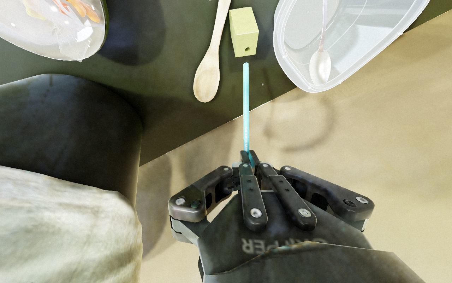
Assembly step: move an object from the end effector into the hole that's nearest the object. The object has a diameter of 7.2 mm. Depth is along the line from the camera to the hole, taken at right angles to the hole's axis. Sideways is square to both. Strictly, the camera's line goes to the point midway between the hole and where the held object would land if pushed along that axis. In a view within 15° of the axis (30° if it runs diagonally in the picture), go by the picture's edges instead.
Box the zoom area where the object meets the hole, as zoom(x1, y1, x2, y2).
zoom(180, 20, 280, 120)
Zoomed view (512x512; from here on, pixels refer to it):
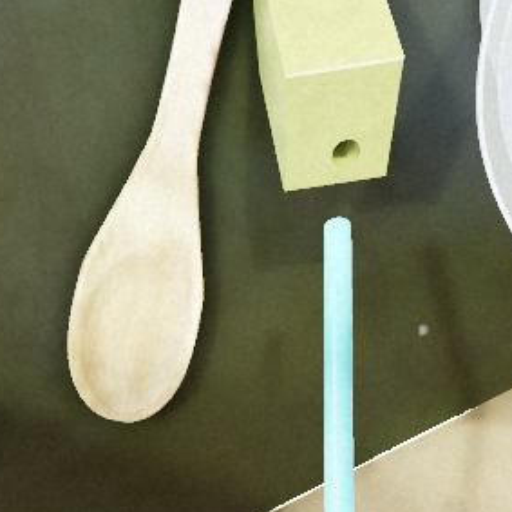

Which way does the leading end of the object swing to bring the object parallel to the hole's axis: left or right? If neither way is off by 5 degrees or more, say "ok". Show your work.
Leading end at (337, 224)
50 mm back along its center line: (338, 405)
If it were straight, that would be at (374, 378)
The difference has a component of 42.7 px left
At about 4.13 px/mm, that's 42.7 / 4.13 = 10.3 mm
Its back end leans asin(10.3 / 50) = 12° that way, so its leading end points right
Final answer: left

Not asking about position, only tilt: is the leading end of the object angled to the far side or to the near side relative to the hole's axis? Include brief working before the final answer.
If it were straight, the object would be seen about 43° from end-on
It's seen about 54° from end-on
Its back end leans 54 - 43 = 11° to the far side, so its leading end points to the near side
Final answer: near side
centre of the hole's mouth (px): (345, 153)
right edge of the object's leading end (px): (350, 221)
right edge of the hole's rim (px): (359, 147)
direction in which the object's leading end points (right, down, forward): [0.01, -0.99, 0.11]
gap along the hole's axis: 24.2 mm
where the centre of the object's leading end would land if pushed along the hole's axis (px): (321, 159)
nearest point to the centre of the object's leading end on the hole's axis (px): (362, 218)
